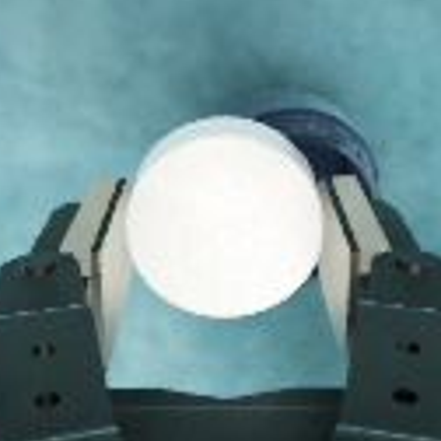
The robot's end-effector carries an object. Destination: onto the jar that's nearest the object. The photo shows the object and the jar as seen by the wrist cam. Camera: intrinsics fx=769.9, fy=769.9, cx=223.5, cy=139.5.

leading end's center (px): [225, 206]
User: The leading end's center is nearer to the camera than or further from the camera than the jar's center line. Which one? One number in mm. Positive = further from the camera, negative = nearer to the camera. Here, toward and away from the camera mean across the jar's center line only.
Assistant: -7.7
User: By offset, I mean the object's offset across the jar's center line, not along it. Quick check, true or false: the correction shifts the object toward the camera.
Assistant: False
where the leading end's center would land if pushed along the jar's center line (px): [224, 202]
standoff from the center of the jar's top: 2.2 mm
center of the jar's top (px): [300, 212]
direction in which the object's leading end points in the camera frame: [0.00, -0.31, 0.95]
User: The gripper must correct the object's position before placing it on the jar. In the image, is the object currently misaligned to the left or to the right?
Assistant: To the left
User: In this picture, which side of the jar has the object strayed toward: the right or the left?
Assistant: It has strayed toward the left.
